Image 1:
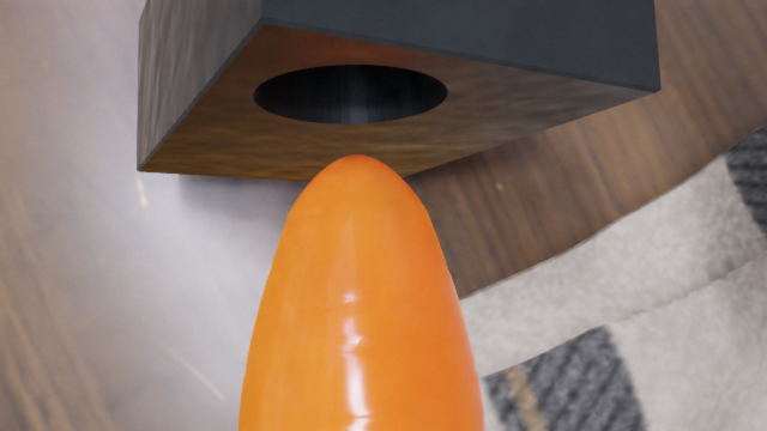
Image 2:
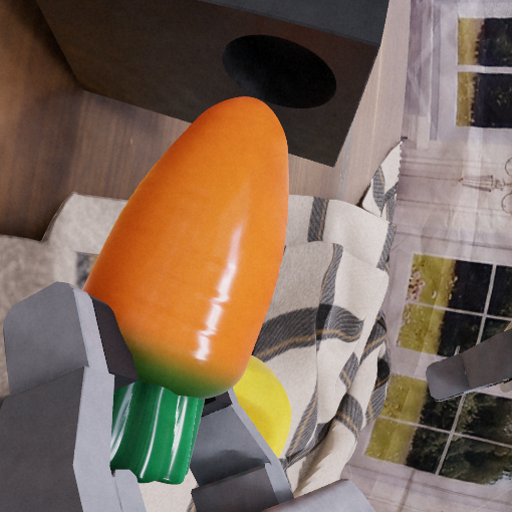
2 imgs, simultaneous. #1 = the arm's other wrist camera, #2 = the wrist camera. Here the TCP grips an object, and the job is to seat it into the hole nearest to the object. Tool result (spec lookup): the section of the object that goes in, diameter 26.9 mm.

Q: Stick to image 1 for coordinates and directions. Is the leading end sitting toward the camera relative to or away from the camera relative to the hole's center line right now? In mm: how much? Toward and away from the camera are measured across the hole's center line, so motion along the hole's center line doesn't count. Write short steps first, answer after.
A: Image 1: leading end at (356, 155), hole at (351, 98)
Image 2: leading end at (255, 102), hole at (278, 74)
Let g be the gap along the axis, d the offset away from image 1's camera, and s the offset to the right in image 1
s ≈ 0.7 mm
In image 1 it looks 9.3 mm out along the axis: 0.96 g + 0.29 d = 9.3
In image 2 it looks -3.1 mm across the axis (right is positive): -0.82 d + 0.57 s = -3.1
Solving: g = 8.4 mm, d = 4.3 mm
So: away, 4.3 mm
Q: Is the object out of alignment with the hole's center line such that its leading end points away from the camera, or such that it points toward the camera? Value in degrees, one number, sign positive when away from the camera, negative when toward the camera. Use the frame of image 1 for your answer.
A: 0
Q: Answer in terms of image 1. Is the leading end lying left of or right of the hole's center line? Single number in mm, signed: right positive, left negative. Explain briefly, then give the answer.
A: Leading end at (356, 155), hole at (351, 98)
Gap along the axis ≈ 8.4 mm
Pushed straight in, it lands at (355, 106)
Its miss has a component of 4.2 px right
Scale that way ≈ 6.15 px/mm
Offset = 4.2 / 6.15 = 0.7 mm
So: 0.7
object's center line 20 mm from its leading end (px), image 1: (359, 277)
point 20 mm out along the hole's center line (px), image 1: (354, 223)
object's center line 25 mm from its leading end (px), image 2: (221, 188)
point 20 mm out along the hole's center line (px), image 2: (254, 139)
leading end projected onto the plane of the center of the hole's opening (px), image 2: (265, 76)
